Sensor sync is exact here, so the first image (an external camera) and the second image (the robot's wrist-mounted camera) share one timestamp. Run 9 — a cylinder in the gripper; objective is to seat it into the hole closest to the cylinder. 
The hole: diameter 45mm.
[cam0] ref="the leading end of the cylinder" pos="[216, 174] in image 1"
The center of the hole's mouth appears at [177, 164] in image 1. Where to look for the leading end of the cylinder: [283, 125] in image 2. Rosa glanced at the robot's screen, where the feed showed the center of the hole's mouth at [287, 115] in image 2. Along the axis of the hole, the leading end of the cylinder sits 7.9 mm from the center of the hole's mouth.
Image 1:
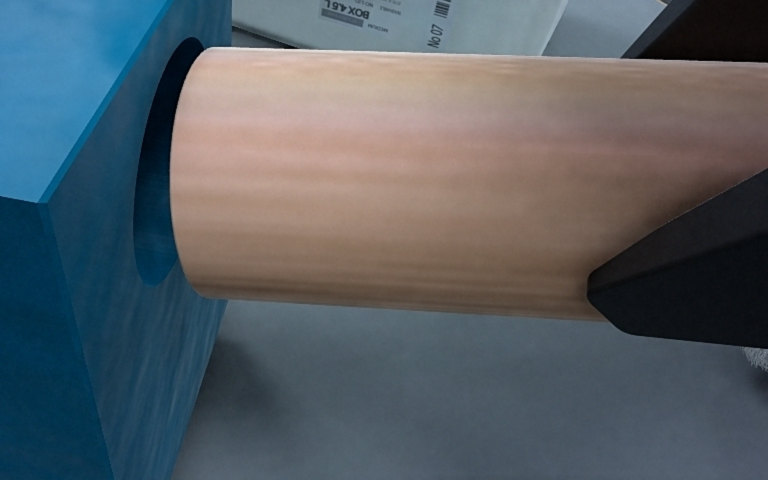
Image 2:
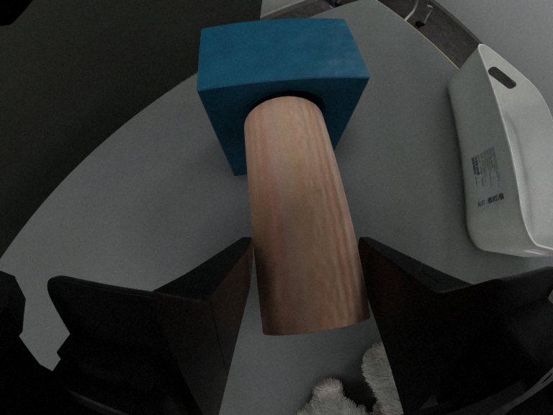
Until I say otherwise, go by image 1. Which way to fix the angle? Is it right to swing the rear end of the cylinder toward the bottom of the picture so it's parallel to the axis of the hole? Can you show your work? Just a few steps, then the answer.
Leading end at [216, 174]
50 mm back along its center line: [502, 187]
If it were straight, that would be at [493, 227]
The difference has a component of 39.7 px toward the top of the picture
At about 5.74 px/mm, that's 39.7 / 5.74 = 6.9 mm
Its rear end leans asin(6.9 / 50) = 8° that way, so its leading end points toward the bottom of the picture
Answer: Yes

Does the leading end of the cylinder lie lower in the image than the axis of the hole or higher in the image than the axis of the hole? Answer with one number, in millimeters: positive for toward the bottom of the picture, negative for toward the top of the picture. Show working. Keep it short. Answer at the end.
Leading end at [216, 174], hole at [177, 164]
Gap along the axis ≈ 7.9 mm
Pushed straight in, it lands at [171, 166]
Its miss has a component of 3.0 px toward the bottom of the picture
Scale that way ≈ 5.62 px/mm
Offset = 3.0 / 5.62 = 0.5 mm
Answer: +0.5

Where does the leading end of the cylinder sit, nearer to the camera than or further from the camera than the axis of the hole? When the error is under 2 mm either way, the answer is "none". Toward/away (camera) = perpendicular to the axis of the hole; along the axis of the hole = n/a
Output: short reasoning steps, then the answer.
Image 1: leading end at [216, 174], hole at [177, 164]
Image 2: leading end at [283, 125], hole at [287, 115]
Let g be the gap along the axis, d the offset away from image 1's camera, and s the offset downward in image 1
s ≈ 0.5 mm
In image 1 it looks 6.8 mm out along the axis: 0.97 g + 0.24 d = 6.8
In image 2 it looks -2.7 mm across the axis (right is positive): 0.63 d - 0.77 s = -2.7
Solving: g = 7.9 mm, d = -3.7 mm
Answer: Nearer

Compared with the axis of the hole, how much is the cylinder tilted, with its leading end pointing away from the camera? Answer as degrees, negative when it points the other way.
+7
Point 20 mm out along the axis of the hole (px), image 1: [286, 184]
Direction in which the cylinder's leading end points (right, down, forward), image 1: [-0.99, -0.05, 0.09]
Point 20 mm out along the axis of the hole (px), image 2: [292, 145]
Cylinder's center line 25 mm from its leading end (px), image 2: [290, 162]
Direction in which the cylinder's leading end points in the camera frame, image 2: [-0.12, -0.91, 0.40]
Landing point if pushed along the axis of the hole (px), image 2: [282, 113]
